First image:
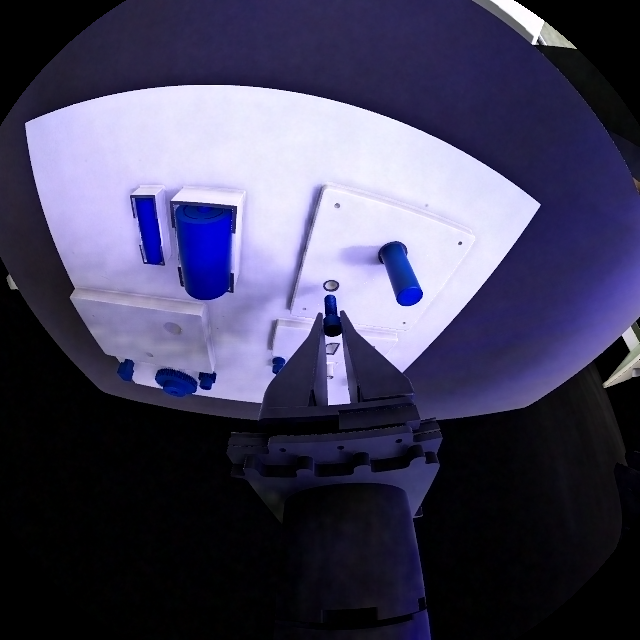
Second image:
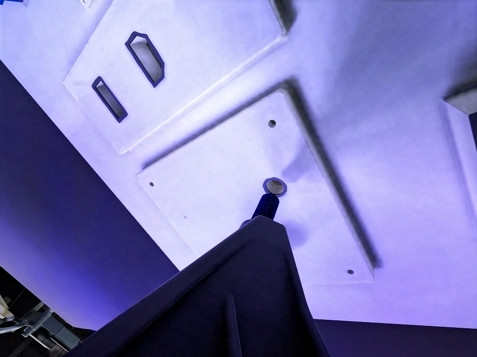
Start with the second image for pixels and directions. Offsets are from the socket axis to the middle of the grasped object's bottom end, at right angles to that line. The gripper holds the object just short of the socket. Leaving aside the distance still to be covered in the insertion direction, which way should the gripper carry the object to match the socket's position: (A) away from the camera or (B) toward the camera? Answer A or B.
A
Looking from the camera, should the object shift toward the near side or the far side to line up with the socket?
Far side
